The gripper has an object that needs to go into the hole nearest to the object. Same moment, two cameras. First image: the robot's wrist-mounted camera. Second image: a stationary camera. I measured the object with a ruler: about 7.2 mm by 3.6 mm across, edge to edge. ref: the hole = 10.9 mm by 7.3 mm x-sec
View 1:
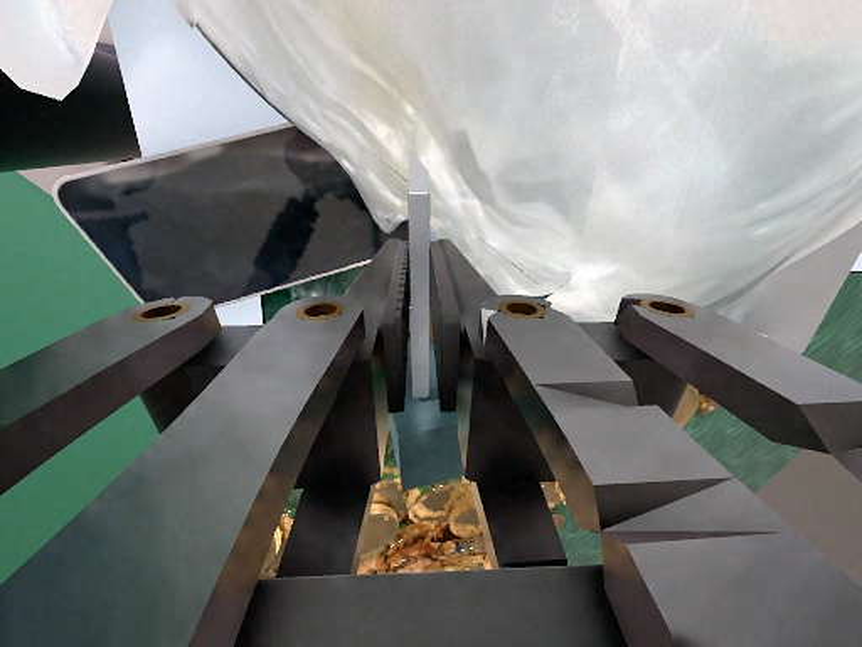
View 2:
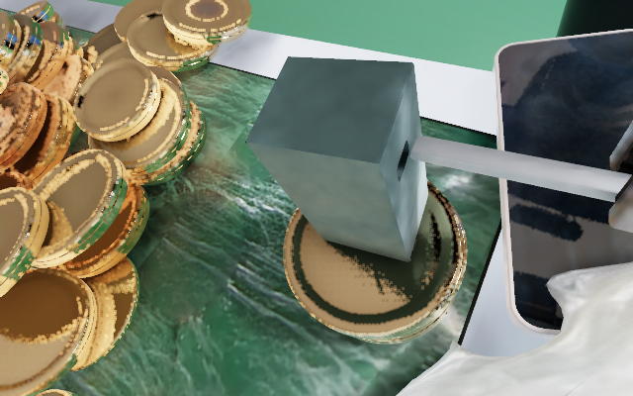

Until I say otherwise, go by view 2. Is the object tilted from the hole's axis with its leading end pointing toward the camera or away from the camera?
toward

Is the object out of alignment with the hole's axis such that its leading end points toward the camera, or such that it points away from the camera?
toward

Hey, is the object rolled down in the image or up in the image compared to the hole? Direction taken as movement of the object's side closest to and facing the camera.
up

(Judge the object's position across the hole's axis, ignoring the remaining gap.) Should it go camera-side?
Yes.

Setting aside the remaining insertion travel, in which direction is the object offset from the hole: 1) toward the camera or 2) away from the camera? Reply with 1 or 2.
2

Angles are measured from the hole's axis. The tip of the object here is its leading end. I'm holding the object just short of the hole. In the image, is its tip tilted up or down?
Up
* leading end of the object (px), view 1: (420, 395)
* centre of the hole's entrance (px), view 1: (429, 394)
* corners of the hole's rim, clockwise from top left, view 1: (415, 391), (438, 387), (443, 398), (419, 402)
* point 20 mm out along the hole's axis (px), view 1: (429, 359)
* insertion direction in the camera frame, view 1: [-0.01, 0.85, 0.52]
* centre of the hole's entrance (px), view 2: (403, 161)
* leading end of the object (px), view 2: (413, 146)
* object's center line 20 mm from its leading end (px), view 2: (489, 161)
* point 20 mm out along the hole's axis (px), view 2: (479, 173)
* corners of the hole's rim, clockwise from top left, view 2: (407, 137), (409, 151), (399, 184), (396, 171)
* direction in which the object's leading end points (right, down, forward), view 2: [-0.90, -0.25, 0.37]
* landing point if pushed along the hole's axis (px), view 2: (407, 145)
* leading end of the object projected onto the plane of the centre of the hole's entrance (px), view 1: (420, 398)

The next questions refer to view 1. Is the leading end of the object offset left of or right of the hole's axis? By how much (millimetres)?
4.0 mm left

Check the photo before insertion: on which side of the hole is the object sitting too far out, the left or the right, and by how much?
The left, 4.0 mm
